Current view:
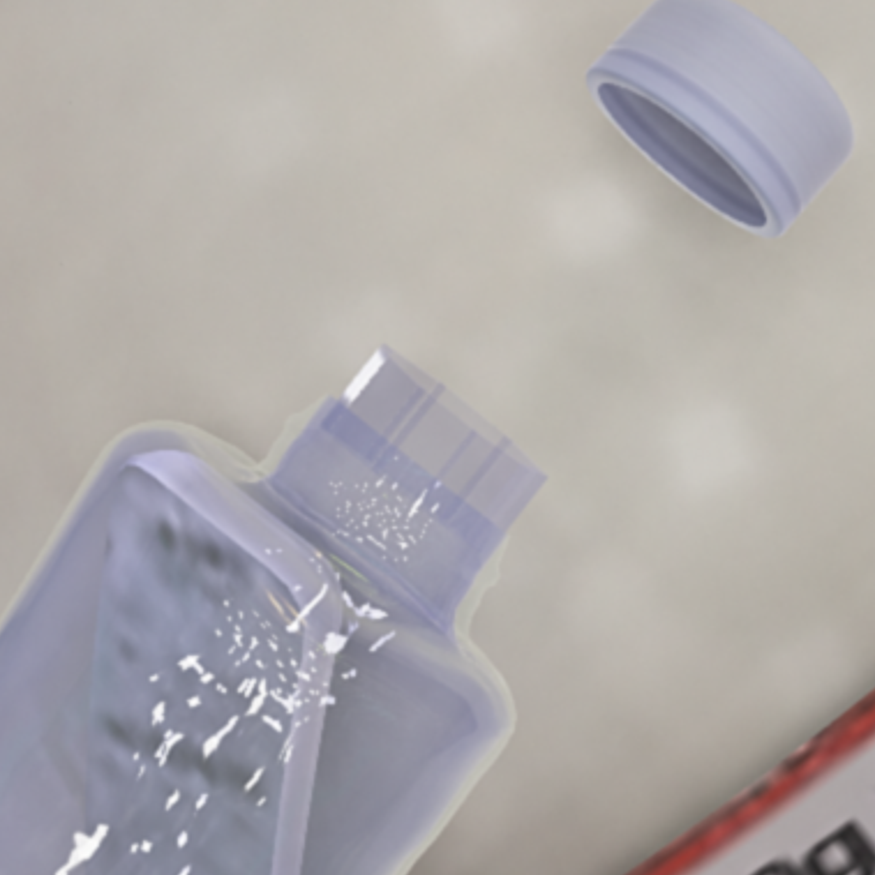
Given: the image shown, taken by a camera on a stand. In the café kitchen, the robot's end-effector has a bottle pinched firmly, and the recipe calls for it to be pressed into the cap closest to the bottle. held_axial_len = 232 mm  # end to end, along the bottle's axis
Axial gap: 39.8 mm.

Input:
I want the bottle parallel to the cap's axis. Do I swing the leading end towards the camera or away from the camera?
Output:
towards

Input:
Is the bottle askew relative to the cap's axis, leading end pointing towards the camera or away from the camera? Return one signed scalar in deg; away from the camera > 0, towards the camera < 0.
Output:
+13.9

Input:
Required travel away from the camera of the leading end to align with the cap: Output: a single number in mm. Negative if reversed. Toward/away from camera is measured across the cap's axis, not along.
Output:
+6
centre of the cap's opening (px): x=682, y=155
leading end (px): x=461, y=409
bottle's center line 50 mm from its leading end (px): x=210, y=744
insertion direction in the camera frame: [0.64, -0.75, -0.18]
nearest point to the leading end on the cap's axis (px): x=471, y=407
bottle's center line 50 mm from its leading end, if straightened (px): x=240, y=712
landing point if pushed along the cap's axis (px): x=685, y=142
